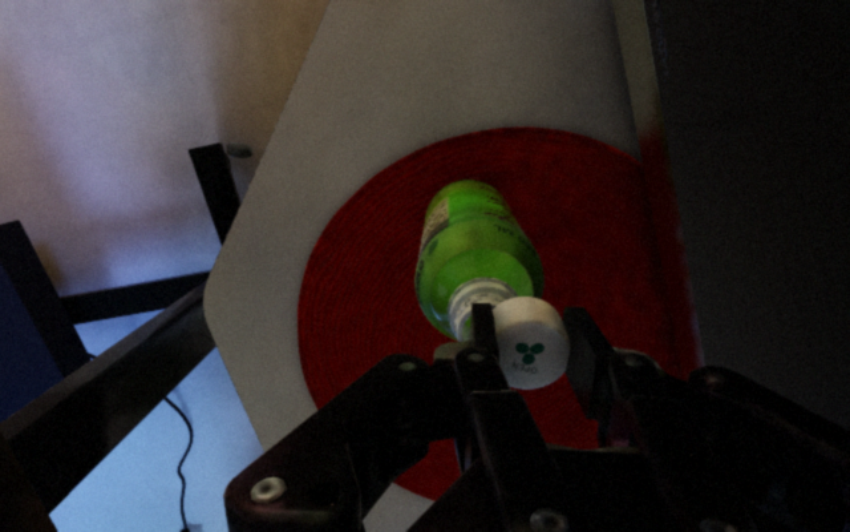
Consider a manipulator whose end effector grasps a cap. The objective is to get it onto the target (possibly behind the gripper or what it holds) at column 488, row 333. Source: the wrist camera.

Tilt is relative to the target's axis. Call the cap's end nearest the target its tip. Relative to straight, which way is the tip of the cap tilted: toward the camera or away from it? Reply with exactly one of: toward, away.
toward
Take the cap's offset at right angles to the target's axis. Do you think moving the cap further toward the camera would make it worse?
Yes
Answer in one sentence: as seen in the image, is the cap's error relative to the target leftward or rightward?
Its error is rightward.
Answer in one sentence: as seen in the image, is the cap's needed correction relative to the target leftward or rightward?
Its needed correction is leftward.
